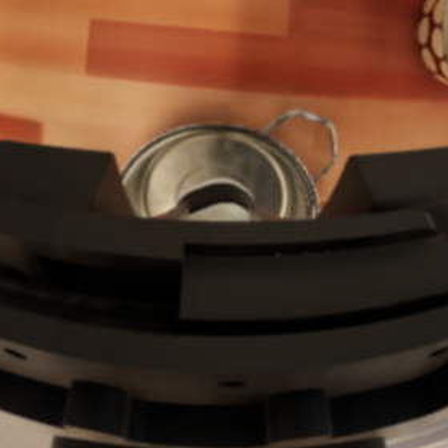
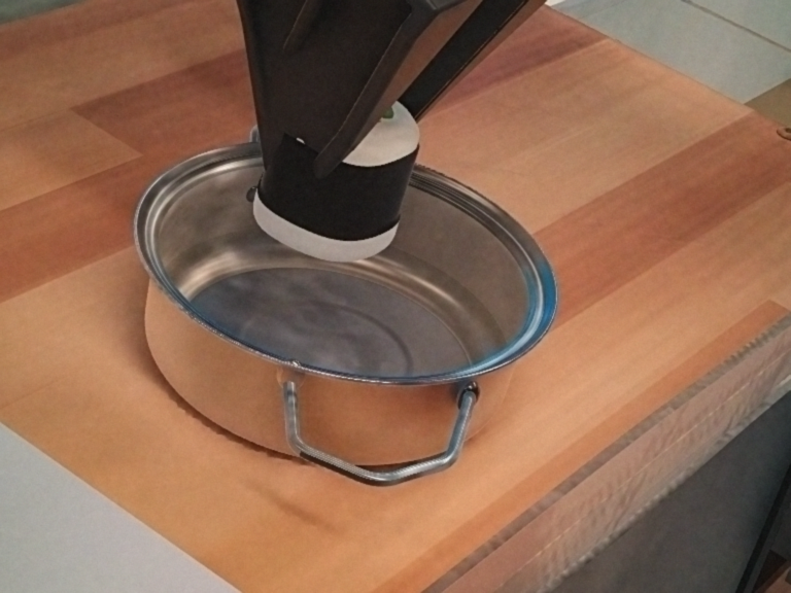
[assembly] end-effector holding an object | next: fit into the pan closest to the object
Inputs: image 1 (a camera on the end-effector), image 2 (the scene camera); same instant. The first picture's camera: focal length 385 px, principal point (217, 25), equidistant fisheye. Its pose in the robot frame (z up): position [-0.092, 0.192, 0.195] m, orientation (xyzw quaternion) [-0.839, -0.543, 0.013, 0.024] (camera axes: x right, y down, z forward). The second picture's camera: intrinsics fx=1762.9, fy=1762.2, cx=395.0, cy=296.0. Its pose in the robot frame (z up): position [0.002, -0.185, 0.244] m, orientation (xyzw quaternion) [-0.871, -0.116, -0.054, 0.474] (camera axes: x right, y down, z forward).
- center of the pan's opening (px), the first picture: (214, 225)
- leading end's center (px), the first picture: (216, 211)
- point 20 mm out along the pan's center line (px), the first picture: (214, 245)
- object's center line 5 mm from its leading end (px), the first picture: (216, 216)
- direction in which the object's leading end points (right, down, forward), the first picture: [-0.02, 0.01, 1.00]
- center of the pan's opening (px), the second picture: (349, 250)
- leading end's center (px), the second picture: (322, 221)
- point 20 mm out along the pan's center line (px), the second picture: (366, 176)
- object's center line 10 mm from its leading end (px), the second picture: (333, 185)
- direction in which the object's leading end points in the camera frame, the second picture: [-0.25, 0.80, 0.54]
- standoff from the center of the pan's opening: 3 mm
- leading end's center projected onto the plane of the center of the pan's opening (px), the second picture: (320, 232)
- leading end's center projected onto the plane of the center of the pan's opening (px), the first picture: (216, 208)
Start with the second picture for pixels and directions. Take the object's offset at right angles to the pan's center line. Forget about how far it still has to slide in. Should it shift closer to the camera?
Yes
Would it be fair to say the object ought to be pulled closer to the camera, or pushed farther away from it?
pulled
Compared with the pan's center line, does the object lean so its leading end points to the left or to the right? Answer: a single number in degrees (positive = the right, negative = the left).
-3
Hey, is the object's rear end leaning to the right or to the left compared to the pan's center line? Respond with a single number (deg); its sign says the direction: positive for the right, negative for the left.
+3
